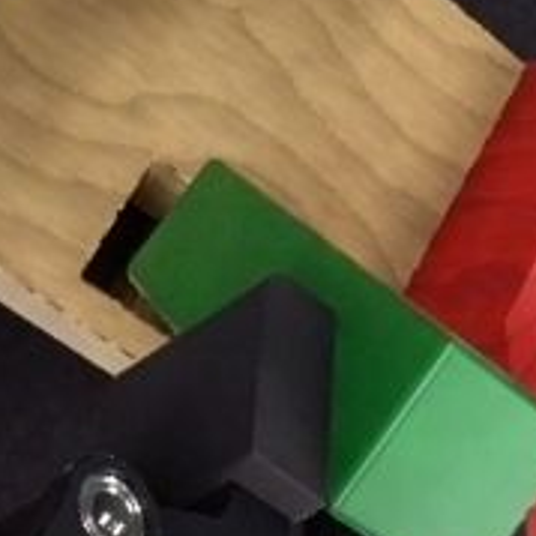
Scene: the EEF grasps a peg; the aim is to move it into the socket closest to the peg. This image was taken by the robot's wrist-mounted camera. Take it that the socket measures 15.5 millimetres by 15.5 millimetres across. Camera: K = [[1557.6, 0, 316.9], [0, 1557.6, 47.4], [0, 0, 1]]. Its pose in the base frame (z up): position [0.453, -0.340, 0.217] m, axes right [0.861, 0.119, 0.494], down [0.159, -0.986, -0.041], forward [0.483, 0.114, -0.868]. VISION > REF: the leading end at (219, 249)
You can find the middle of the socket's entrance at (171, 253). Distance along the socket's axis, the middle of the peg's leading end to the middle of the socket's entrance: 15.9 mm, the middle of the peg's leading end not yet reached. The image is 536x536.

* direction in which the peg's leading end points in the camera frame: [-0.38, -0.18, 0.91]
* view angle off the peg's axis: 26 deg
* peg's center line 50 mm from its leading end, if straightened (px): (514, 297)
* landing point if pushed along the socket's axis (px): (156, 239)

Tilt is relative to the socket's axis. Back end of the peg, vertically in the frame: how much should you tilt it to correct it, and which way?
14°, up

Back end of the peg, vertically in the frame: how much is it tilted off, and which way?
14°, down

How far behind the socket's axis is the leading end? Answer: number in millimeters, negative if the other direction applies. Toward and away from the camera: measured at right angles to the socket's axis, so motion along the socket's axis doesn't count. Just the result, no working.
-2.1

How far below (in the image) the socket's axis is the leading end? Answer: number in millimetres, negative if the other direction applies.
-1.2

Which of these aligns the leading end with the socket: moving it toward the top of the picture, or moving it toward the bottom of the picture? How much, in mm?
down, 1.2 mm

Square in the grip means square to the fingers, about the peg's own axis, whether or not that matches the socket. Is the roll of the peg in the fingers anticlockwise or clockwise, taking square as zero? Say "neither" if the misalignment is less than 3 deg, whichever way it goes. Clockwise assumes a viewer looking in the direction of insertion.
neither

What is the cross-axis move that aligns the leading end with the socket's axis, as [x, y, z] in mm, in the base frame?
[2.0, -1.3, 0.0]

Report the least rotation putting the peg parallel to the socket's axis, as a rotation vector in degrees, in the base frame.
[-14, 5, 0]

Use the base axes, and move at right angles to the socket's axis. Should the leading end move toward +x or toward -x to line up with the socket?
+x

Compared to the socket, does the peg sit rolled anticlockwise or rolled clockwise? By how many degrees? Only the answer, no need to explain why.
0 deg

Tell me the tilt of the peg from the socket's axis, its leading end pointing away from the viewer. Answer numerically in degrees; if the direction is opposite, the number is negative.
4

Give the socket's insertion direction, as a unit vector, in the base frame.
[0.00, 0.00, -1.00]
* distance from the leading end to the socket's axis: 2.4 mm
